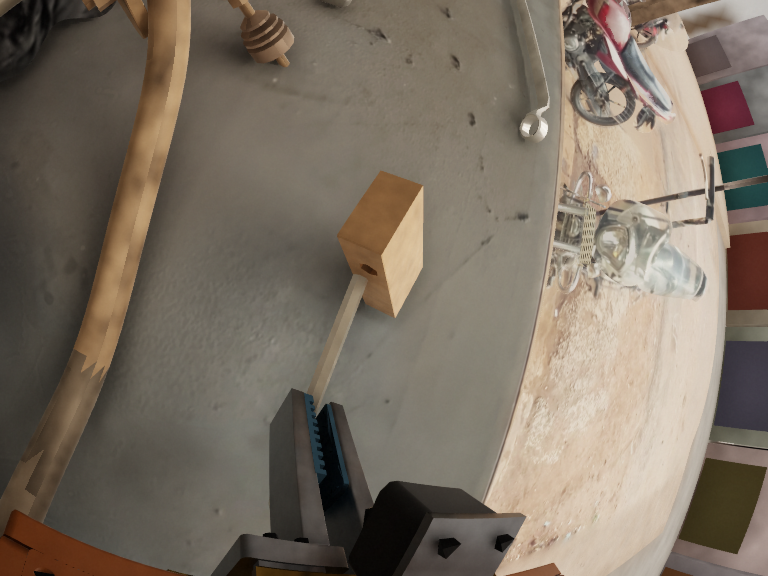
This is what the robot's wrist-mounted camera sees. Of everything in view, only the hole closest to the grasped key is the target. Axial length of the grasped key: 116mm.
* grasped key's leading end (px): [360, 277]
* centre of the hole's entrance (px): [368, 269]
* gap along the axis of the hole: 2 mm
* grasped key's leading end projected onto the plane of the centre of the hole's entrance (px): [362, 273]
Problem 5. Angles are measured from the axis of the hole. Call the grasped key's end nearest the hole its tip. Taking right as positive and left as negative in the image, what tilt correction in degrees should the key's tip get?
9°
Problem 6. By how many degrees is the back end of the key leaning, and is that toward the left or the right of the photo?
9°, toward the right.
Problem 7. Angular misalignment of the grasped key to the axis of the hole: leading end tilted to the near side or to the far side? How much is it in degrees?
near side, 3 degrees
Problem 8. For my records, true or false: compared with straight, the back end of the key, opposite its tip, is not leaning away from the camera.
False
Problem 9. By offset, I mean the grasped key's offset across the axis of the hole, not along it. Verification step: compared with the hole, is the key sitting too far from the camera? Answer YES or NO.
YES
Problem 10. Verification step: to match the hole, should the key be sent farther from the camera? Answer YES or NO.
NO
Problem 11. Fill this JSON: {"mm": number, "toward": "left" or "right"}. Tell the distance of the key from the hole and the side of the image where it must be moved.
{"mm": 1, "toward": "right"}
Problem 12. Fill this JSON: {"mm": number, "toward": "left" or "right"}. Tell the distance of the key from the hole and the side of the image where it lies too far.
{"mm": 1, "toward": "left"}
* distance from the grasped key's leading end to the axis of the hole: 9 mm
